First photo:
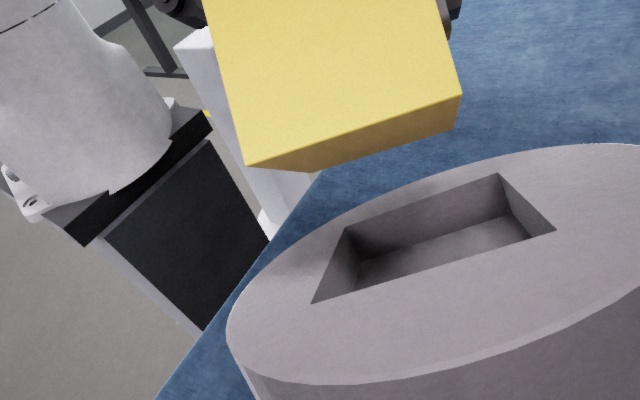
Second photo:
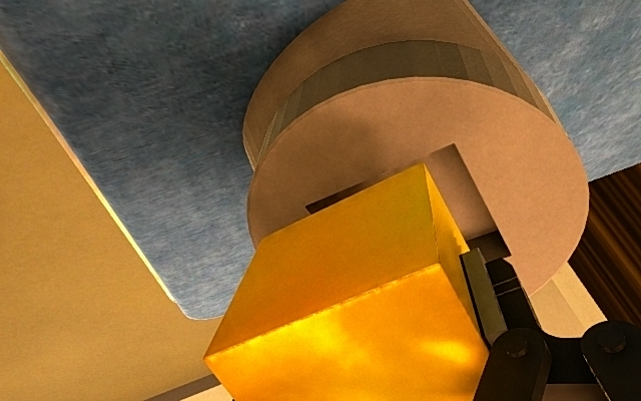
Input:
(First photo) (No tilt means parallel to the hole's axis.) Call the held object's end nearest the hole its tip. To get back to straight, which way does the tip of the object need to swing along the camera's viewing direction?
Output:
Away from the camera
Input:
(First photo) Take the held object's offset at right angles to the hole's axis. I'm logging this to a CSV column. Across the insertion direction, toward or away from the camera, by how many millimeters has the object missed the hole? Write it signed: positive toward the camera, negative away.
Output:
-14.9
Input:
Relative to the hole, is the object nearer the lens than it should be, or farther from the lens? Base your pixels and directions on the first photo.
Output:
Farther
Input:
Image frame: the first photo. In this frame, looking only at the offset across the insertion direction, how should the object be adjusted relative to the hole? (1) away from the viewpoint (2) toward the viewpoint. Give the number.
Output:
2
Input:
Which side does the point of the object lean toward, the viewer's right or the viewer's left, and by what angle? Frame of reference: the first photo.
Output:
The viewer's left, 6.8°
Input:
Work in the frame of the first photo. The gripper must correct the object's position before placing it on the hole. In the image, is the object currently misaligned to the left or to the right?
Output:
To the left
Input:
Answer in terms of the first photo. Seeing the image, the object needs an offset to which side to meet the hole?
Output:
The right
